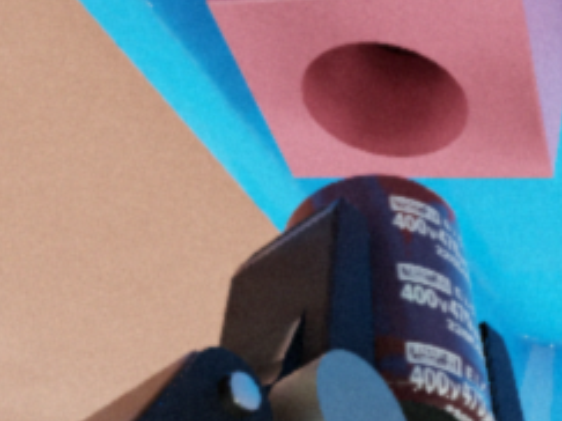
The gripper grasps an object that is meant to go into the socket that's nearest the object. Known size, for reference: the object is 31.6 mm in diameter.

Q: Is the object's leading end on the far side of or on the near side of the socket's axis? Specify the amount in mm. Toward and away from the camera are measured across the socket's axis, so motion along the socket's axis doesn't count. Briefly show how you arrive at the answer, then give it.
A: Leading end at (371, 242), socket at (383, 103)
Gap along the axis ≈ 31.6 mm
Pushed straight in, it lands at (404, 105)
Its miss has a component of 3.4 px to the near side
Scale that way ≈ 3.4 px/mm
Offset = 3.4 / 3.4 = 1.0 mm
Answer: near side, 1.0 mm

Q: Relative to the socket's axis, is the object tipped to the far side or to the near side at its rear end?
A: near side
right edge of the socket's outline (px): (466, 123)
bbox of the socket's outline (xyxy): [301, 42, 468, 157]
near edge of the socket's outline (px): (397, 45)
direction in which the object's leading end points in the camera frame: [-0.02, -0.70, 0.71]
